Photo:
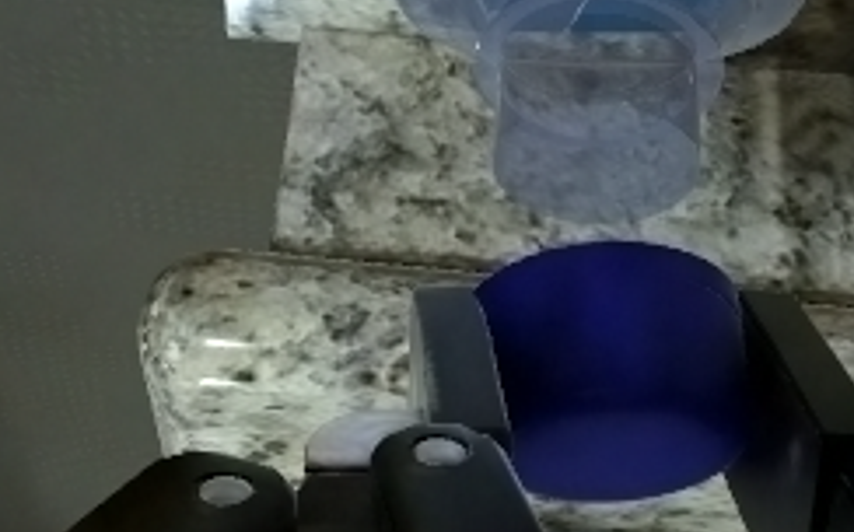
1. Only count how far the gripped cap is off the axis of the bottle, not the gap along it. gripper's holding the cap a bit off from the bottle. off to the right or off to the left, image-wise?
to the right
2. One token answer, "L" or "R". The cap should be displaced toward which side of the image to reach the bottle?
L
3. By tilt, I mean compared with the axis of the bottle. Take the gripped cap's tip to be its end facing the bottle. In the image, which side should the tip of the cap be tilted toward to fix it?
Right
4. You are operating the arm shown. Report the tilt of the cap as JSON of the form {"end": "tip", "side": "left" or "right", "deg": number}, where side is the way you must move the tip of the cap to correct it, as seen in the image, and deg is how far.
{"end": "tip", "side": "right", "deg": 5.2}
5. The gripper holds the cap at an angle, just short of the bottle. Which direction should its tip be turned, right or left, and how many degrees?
Right, 5.2 degrees
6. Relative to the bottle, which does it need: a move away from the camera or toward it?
away
